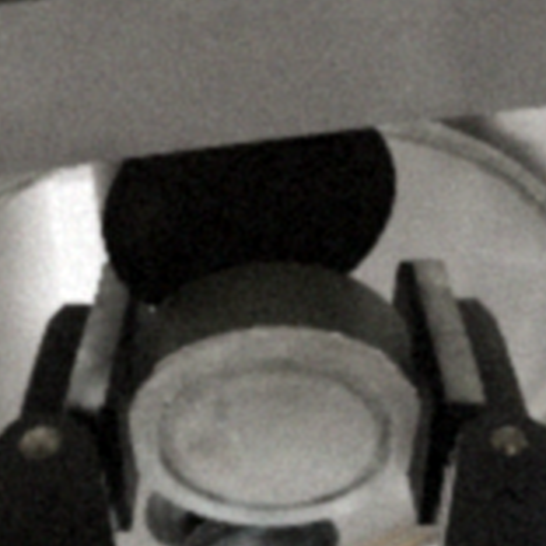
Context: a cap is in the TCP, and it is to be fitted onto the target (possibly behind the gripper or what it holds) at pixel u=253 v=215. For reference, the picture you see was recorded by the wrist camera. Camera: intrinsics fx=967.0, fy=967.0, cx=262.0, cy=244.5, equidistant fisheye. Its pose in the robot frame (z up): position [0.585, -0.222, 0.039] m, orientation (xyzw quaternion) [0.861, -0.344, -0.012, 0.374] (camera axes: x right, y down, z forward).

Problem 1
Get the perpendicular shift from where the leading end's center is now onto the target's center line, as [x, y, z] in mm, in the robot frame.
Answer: [13.1, 17.8, 0.0]
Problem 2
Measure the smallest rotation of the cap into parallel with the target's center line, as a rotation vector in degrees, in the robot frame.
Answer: [10, 8, 0]
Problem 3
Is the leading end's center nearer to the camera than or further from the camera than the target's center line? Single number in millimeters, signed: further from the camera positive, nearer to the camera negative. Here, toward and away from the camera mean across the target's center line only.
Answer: 22
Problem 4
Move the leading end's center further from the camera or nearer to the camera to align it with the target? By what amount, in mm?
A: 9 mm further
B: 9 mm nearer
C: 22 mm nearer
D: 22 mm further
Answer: C
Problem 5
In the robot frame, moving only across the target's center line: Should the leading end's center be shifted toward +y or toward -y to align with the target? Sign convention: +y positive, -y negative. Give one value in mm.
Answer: 18
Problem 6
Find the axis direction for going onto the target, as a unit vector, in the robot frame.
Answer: [0.00, 0.00, -1.00]
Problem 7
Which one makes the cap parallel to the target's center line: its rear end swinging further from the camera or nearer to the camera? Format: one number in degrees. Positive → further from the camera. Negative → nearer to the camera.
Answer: 6
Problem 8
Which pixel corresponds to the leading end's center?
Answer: [272, 371]
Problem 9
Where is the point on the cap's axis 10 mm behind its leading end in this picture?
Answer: [274, 424]
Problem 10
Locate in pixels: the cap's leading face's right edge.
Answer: [412, 343]
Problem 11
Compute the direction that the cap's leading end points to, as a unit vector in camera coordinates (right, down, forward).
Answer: [-0.02, -0.63, 0.78]
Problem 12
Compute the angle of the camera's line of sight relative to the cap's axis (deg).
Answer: 47°
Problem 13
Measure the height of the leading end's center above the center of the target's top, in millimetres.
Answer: 8 mm
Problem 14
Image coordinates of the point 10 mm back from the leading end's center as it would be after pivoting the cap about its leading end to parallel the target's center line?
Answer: [290, 425]
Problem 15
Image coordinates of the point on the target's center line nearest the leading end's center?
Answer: [268, 258]
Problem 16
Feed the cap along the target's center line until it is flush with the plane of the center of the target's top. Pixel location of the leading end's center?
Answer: [258, 328]
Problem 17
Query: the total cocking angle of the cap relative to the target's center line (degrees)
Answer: 13°
